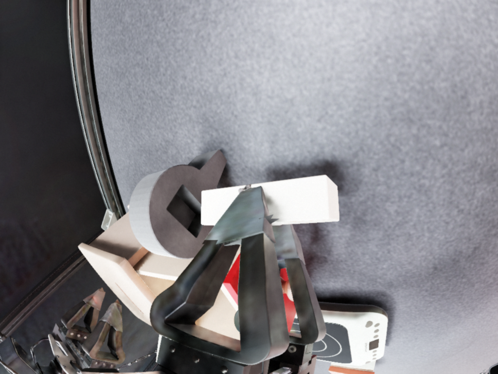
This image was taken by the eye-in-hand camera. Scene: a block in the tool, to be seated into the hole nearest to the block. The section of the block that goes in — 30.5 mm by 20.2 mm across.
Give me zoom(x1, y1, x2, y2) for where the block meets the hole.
zoom(150, 40, 430, 320)
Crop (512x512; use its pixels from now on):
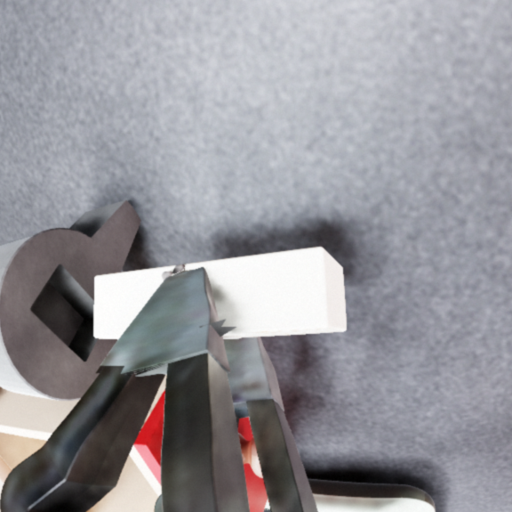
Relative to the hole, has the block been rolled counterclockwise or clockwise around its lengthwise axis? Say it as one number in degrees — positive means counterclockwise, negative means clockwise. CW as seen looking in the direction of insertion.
34.8
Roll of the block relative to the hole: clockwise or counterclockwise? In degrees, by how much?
counterclockwise, 34.8 degrees
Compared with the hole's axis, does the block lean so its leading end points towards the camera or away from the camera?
towards
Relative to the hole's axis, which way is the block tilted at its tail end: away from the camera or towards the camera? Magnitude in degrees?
away, 5.6 degrees
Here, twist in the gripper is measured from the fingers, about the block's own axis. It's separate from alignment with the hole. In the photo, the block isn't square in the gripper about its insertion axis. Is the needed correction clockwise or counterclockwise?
Clockwise
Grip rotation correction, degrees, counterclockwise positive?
-19.0°
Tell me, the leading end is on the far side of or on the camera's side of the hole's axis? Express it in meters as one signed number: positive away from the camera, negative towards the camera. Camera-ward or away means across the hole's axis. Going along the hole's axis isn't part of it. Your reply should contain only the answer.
0.0006
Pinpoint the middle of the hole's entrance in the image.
(72, 313)
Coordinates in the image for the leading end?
(122, 310)
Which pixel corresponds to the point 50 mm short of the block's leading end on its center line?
(259, 300)
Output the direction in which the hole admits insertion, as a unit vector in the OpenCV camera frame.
[-0.81, 0.11, 0.58]
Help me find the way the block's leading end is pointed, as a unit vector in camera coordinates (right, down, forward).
[-0.86, 0.11, 0.50]
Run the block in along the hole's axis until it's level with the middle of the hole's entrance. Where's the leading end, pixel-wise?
(73, 313)
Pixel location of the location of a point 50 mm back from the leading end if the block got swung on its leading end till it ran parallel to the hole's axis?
(252, 299)
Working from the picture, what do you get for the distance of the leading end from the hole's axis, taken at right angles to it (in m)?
0.0006 m
